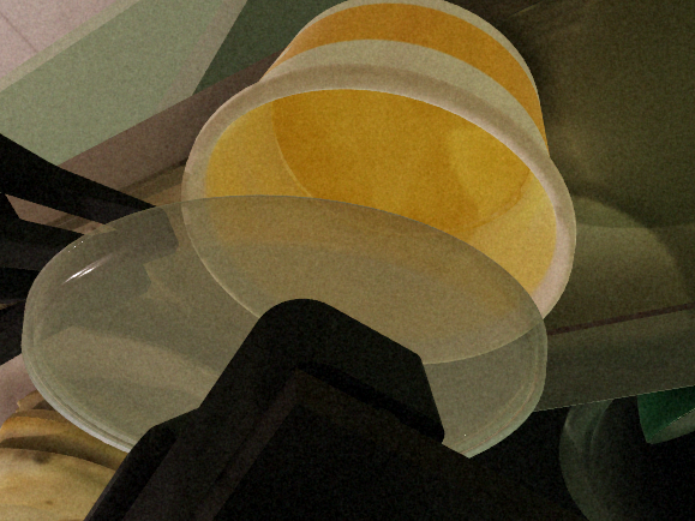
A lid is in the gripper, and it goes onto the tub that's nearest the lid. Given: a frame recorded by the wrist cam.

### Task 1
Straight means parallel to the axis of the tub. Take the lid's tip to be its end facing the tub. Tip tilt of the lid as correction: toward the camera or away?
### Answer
As correction, the tip should be tilted 4° away from the camera.
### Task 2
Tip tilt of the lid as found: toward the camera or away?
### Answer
As found, the tip is tilted 4° toward the camera.
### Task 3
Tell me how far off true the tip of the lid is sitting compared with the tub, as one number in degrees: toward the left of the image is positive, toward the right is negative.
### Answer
11°
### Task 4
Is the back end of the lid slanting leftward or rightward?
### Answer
It slants rightward.
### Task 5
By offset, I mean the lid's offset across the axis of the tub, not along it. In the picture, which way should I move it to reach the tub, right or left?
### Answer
right
